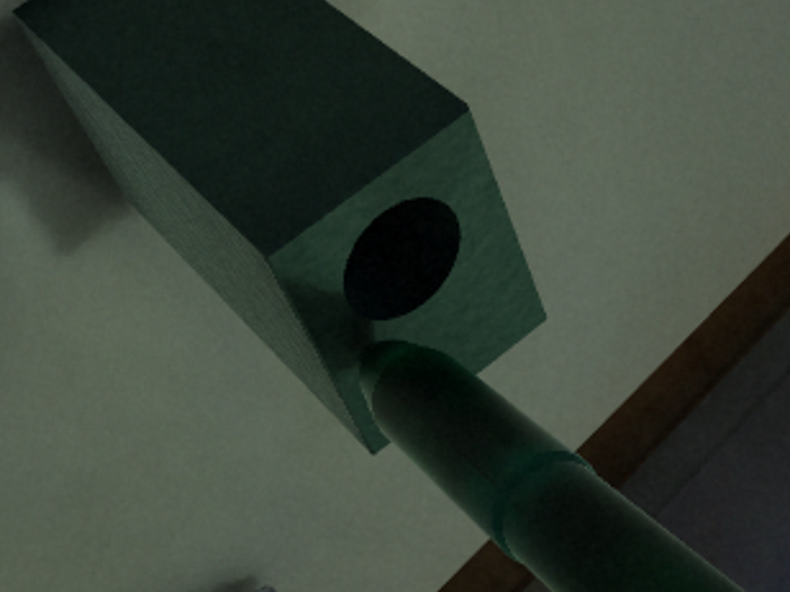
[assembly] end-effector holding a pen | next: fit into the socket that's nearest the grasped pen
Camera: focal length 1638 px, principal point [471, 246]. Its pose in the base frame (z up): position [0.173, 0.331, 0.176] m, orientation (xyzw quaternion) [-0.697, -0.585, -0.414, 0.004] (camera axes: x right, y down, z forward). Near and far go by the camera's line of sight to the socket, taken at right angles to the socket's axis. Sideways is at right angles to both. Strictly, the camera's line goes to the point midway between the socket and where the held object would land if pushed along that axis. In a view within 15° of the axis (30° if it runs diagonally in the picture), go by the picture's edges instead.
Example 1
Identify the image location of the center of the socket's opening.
[403, 259]

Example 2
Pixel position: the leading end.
[372, 355]

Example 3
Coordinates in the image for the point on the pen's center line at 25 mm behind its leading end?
[466, 437]

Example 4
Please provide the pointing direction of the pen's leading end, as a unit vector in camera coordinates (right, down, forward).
[-0.40, -0.24, 0.89]

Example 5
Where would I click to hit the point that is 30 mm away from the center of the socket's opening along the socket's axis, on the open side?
[586, 419]

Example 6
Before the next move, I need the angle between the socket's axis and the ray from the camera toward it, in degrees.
47.4

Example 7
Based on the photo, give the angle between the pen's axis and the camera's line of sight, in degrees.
26.9

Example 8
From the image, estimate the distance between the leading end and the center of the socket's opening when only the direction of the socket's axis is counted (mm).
1.5

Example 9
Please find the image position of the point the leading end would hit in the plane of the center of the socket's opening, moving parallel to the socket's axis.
[364, 348]

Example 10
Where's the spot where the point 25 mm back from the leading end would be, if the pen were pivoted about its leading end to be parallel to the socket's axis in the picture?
[516, 494]

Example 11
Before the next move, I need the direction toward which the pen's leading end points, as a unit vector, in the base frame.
[0.33, 0.19, -0.93]

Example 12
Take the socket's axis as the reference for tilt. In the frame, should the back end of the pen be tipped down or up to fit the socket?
down

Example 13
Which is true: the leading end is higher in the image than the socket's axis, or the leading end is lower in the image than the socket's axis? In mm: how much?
9.5 mm lower

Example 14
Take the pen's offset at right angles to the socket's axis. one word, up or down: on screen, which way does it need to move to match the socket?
up

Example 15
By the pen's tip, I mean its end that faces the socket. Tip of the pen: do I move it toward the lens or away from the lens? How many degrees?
Toward the lens, 21.9°

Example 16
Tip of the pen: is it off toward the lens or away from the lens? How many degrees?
Away from the lens, 21.9°

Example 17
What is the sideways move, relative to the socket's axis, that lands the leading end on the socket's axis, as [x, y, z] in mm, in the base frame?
[-9.5, 4.8, 0.0]

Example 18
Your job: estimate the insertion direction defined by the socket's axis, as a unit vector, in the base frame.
[0.00, 0.00, -1.00]

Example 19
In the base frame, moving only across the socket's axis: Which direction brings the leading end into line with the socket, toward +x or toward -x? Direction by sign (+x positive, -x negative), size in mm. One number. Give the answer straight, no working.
-9.5
